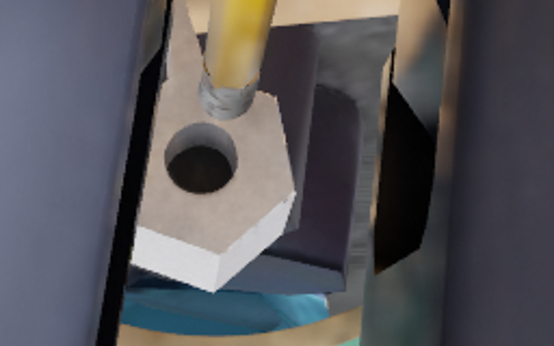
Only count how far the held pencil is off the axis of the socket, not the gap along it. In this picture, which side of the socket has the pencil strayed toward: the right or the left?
It has strayed toward the right.
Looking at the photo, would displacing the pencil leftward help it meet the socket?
Yes
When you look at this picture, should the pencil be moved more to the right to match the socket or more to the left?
left
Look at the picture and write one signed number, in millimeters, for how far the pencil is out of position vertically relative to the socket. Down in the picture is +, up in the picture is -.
+2.1 mm
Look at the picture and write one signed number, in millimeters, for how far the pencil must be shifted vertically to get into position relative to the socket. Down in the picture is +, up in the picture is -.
-2.1 mm
